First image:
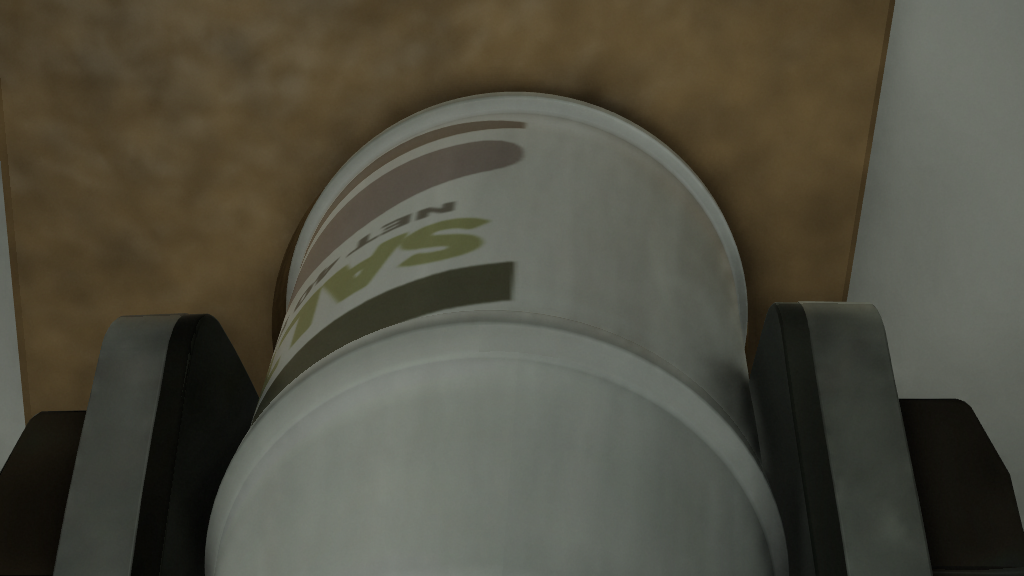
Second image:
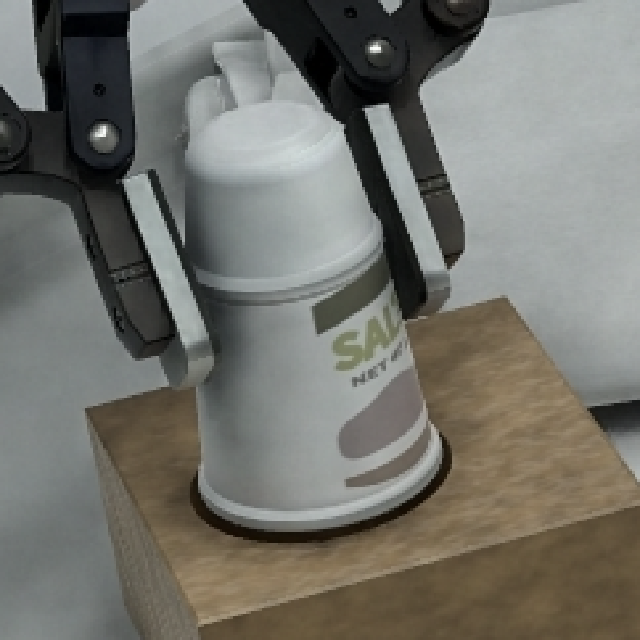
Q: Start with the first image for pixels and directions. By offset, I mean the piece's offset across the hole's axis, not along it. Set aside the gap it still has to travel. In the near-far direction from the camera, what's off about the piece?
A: It's too near the camera.

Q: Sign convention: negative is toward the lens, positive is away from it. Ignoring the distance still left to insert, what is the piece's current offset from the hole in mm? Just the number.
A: -4.3
